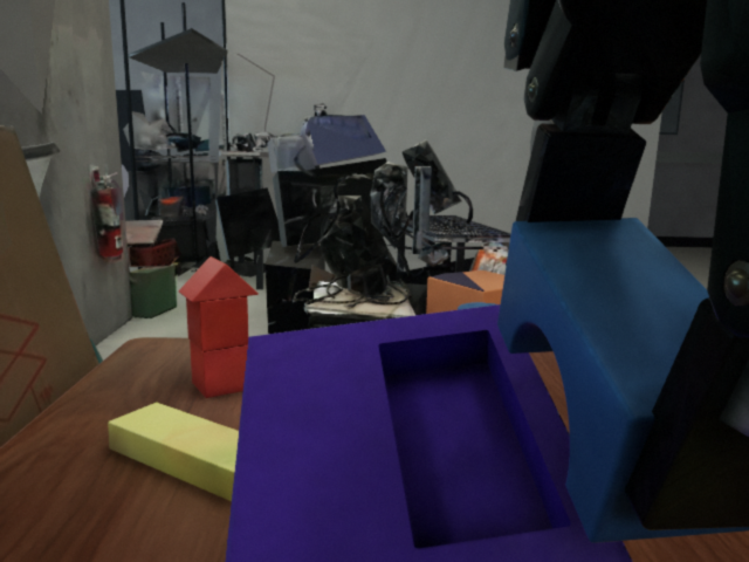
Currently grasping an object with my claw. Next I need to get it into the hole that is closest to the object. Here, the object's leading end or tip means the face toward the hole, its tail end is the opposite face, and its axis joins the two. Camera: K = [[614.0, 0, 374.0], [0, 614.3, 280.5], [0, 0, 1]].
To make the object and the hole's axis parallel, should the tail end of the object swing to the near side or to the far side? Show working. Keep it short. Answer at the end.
Leading end at (601, 409)
20 mm back along its center line: (623, 333)
If it were straight, that would be at (614, 334)
The difference has a component of 1.8 px to the far side
At about 3.25 px/mm, that's 1.8 / 3.25 = 0.6 mm
Its tail end leans asin(0.6 / 20) = 2° that way, so its leading end points to the near side
So: near side

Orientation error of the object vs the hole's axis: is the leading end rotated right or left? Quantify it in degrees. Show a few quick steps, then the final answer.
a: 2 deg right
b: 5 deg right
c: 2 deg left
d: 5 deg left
Leading end at (601, 409)
20 mm back along its center line: (623, 333)
If it were straight, that would be at (614, 334)
The difference has a component of 9.8 px right
At about 5.61 px/mm, that's 9.8 / 5.61 = 1.7 mm
Its tail end leans asin(1.7 / 20) = 5° that way, so its leading end points left
So: d

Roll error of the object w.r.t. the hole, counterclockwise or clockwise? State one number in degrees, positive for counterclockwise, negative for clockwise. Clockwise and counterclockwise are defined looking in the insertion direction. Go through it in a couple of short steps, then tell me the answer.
Across its leading end, its midline runs from (533, 413) to (667, 405)
Matched to the hole, that would run from (533, 414) to (667, 404)
So it's rolled about 1° clockwise
So: -1

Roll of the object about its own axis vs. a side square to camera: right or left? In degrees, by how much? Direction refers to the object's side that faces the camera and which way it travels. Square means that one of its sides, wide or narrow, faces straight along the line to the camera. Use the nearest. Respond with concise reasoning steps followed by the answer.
Across its leading end, its midline runs from (533, 413) to (667, 405)
Square to the camera, that would run from (532, 386) to (676, 434)
So it's rolled about 33° right
So: 33 deg right

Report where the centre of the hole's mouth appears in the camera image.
(458, 418)

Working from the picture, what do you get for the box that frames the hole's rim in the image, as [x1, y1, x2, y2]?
[378, 329, 572, 549]

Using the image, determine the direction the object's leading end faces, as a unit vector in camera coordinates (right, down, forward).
[-0.01, 0.84, 0.55]

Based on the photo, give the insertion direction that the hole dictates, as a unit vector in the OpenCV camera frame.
[0.08, 0.83, 0.55]

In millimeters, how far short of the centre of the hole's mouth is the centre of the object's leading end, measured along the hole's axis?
9.6 mm

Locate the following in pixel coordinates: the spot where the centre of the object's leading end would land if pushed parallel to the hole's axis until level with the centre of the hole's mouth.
(595, 441)

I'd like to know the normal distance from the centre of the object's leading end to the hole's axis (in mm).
30.1
